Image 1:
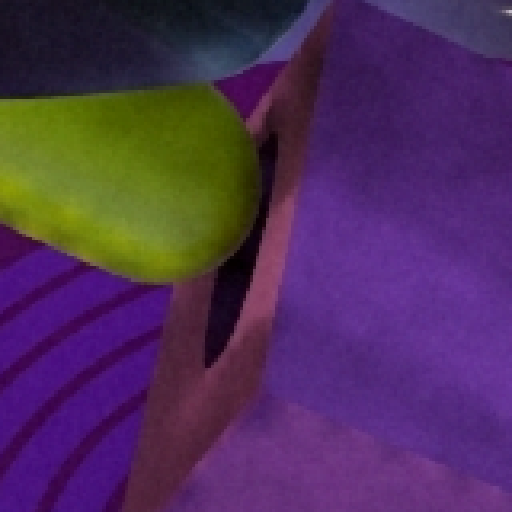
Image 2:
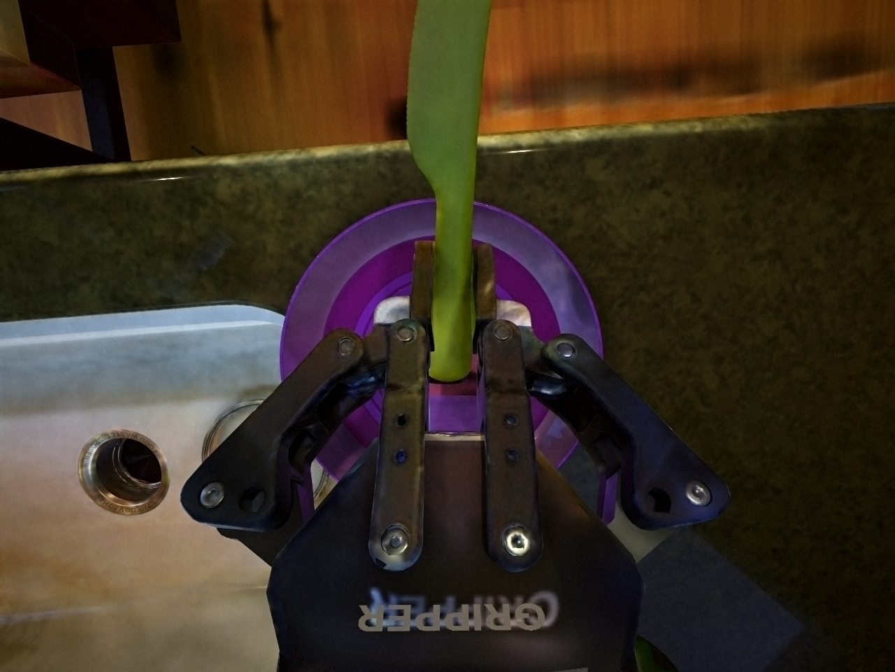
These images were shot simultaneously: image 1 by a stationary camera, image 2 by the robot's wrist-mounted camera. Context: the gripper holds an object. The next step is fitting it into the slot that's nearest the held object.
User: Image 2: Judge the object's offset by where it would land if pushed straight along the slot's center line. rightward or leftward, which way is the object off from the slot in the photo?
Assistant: rightward
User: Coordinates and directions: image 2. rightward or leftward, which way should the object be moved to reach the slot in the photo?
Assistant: leftward
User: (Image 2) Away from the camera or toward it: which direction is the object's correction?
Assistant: Away from the camera.
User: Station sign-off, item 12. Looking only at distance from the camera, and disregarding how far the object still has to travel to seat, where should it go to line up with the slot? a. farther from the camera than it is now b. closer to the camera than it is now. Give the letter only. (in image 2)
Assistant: a
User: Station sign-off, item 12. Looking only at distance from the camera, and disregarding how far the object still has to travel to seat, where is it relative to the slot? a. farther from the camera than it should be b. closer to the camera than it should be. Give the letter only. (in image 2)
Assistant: b
